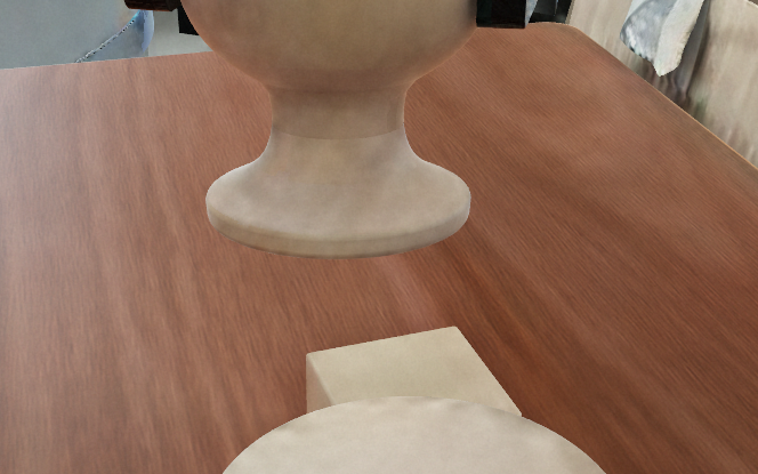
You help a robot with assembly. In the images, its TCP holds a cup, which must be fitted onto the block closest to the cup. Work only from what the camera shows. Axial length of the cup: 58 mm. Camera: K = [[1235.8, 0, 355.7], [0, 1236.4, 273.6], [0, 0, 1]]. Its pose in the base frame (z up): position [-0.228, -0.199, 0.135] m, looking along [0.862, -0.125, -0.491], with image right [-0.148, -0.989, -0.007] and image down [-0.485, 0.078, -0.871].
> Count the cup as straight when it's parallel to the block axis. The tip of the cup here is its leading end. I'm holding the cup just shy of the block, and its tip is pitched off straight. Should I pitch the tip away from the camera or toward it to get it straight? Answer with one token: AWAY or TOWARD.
AWAY

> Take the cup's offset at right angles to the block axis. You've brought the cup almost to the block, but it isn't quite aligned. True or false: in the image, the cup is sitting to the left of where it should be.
True

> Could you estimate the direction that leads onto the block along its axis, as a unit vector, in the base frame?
[0.00, 0.00, -1.00]

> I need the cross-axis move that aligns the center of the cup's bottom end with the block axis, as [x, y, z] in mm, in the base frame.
[-3.6, -11.4, 0.0]

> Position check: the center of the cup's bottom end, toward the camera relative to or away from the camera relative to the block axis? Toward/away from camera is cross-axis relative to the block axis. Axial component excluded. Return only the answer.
Away

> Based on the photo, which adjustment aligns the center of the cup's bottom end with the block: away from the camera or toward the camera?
Toward

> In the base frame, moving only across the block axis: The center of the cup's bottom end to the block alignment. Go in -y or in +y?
-y

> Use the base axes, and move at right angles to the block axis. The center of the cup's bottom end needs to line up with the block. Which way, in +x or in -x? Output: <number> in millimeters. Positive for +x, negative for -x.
-3.6
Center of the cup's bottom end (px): [338, 214]
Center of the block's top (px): [410, 381]
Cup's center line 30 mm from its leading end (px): [336, 25]
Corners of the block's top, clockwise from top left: [303, 351], [457, 323], [525, 412], [355, 448]
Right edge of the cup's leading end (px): [469, 214]
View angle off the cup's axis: 71°
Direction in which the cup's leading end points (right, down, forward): [0.01, 0.93, 0.38]
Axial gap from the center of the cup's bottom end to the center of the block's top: 30.7 mm
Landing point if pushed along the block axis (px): [341, 375]
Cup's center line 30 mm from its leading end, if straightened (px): [335, 32]
